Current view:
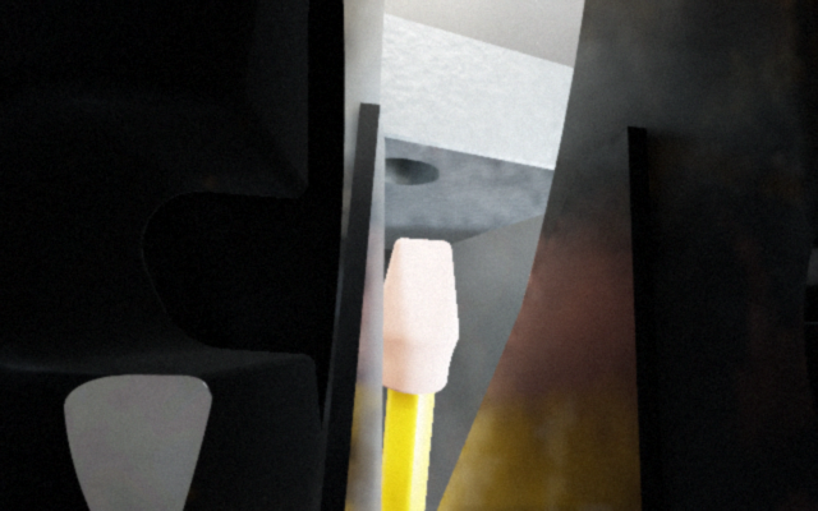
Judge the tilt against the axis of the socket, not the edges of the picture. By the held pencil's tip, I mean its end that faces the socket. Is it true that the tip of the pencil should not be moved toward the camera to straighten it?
Yes
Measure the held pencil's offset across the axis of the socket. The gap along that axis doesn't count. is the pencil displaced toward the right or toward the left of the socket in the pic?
toward the right
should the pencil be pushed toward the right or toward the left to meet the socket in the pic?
toward the left
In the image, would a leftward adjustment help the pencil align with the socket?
Yes
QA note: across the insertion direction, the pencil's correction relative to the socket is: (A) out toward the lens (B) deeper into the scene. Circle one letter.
B
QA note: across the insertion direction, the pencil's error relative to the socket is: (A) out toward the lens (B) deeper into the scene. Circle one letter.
A
